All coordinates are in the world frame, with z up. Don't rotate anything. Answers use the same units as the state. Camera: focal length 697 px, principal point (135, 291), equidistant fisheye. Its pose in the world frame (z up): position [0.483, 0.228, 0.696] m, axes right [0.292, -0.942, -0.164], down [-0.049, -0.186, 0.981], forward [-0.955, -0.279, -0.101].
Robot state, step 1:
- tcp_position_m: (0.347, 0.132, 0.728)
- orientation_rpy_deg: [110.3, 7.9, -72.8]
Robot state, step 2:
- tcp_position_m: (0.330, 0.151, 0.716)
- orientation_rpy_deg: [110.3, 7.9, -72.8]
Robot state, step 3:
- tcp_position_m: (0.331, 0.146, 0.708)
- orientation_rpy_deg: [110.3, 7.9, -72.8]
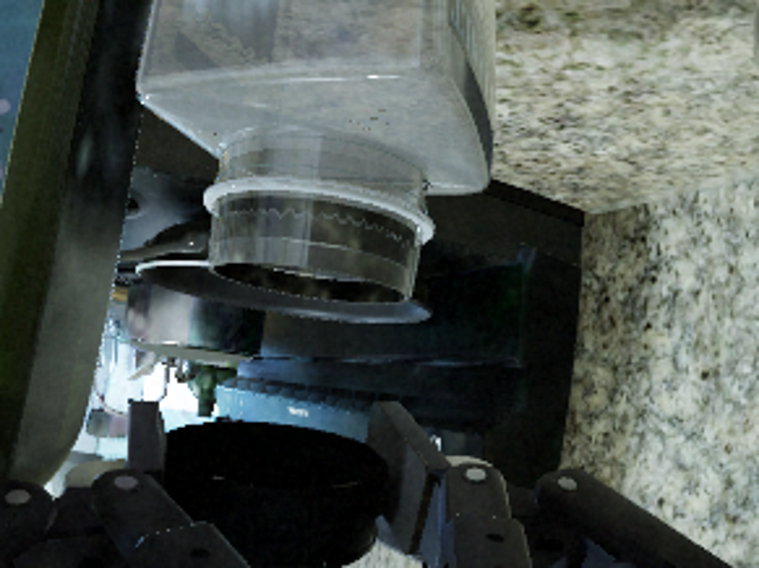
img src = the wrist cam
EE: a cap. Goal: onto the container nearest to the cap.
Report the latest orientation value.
[110.3, 7.9, -72.8]
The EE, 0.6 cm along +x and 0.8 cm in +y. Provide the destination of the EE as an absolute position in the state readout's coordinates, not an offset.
(0.337, 0.154, 0.708)
